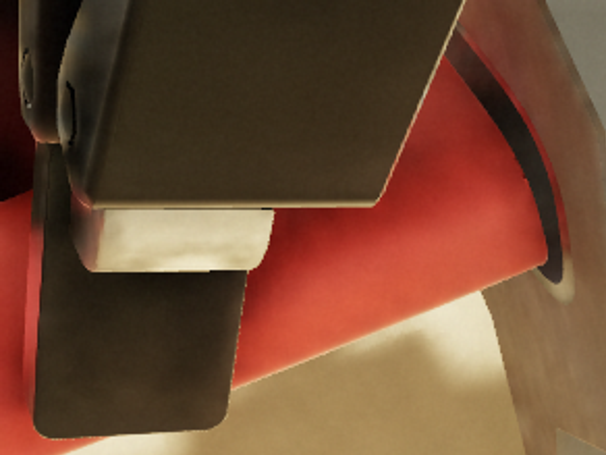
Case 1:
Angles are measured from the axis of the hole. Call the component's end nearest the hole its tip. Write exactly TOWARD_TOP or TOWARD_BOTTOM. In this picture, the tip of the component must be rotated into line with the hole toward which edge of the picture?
TOWARD_BOTTOM
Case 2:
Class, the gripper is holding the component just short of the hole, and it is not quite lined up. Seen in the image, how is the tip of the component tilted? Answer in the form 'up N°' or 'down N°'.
up 5.0°
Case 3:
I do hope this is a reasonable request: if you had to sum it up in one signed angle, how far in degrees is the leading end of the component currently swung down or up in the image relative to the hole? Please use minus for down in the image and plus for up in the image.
+5.0°
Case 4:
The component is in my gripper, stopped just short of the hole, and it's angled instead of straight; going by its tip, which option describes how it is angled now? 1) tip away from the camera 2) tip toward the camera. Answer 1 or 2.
2
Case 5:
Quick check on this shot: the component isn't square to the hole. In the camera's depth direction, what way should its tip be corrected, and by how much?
Away from the camera, 2.5°
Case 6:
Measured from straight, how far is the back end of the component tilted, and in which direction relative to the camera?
2.5°, away from the camera
